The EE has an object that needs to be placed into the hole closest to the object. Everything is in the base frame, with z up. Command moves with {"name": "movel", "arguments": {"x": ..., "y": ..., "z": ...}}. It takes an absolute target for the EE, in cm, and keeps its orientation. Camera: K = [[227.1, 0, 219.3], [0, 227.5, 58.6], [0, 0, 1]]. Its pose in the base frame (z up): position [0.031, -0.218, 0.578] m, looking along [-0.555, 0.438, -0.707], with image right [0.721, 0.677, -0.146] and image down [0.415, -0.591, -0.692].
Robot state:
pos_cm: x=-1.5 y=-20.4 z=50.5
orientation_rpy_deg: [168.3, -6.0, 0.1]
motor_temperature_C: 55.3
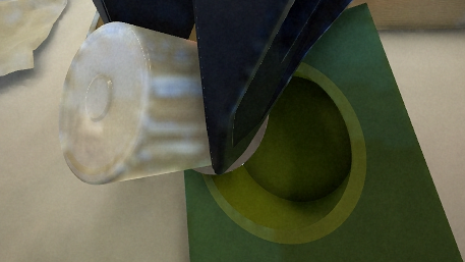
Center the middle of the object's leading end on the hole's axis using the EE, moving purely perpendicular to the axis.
{"name": "movel", "arguments": {"x": 1.0, "y": -20.3, "z": 50.5}}

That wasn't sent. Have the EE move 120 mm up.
{"name": "movel", "arguments": {"x": -1.5, "y": -20.4, "z": 62.5}}
